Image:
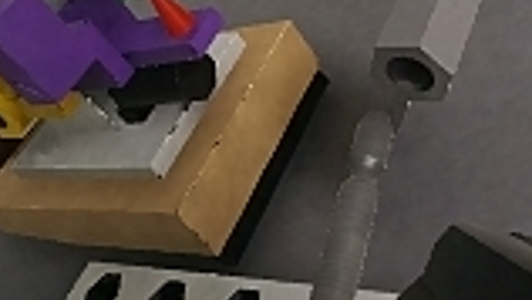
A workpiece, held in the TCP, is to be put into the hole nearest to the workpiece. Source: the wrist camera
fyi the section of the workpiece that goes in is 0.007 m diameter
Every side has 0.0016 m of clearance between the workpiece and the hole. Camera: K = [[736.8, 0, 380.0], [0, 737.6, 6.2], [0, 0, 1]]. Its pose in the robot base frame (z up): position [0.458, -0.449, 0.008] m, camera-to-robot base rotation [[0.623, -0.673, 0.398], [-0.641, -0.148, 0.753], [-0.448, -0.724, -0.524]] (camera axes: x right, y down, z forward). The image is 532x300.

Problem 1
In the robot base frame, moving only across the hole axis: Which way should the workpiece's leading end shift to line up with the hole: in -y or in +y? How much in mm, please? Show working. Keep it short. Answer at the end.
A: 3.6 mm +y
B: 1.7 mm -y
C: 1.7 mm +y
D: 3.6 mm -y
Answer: Move right ≈ 2.4 mm, along [0.29, -0.70, -0.66]
Move away from the camera ≈ -3.2 mm, along [-0.25, 0.61, -0.75]
y: 2.4 × -0.7 + -3.2 × 0.61 = -3.6 mm
Final answer: D
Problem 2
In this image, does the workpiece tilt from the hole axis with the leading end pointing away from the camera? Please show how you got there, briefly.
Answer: Leading end at [378, 116]
30 mm back along its center line: [342, 259]
If it were straight, that would be at [318, 256]
The difference has a component of 4.7 px toward the camera
At about 2.43 px/mm, that's 4.7 / 2.43 = 1.9 mm
Its tail end leans asin(1.9 / 30) = 4° that way, so its leading end points away from the camera
Final answer: Yes
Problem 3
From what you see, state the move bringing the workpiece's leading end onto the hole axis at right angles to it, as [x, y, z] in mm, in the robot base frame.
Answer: [1.5, -3.6, 0.8]
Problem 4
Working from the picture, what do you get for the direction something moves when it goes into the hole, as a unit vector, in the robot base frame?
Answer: [0.92, 0.38, 0.00]
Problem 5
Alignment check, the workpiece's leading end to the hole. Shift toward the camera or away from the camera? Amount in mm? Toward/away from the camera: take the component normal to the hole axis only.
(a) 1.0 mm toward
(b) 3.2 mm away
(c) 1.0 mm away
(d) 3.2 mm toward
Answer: d
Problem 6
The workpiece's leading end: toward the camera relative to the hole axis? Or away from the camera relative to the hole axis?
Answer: Away
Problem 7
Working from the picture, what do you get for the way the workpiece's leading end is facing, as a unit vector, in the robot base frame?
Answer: [0.86, 0.50, 0.03]
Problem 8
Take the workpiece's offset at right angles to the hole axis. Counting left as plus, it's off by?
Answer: 2.4 mm
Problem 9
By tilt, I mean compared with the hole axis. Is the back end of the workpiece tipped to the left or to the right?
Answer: right
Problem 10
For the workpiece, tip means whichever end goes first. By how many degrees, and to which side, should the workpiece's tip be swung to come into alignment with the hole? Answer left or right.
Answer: 7 degrees, right
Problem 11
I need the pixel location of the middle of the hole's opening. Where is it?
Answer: [409, 74]
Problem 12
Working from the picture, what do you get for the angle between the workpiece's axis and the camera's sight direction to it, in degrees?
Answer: 53°
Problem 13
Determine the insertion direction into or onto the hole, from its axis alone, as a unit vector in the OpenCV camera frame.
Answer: [0.33, -0.68, 0.66]
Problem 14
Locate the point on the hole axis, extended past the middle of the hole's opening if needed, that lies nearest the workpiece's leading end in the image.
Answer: [394, 112]
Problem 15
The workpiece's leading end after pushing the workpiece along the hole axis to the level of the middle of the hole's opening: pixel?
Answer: [394, 78]
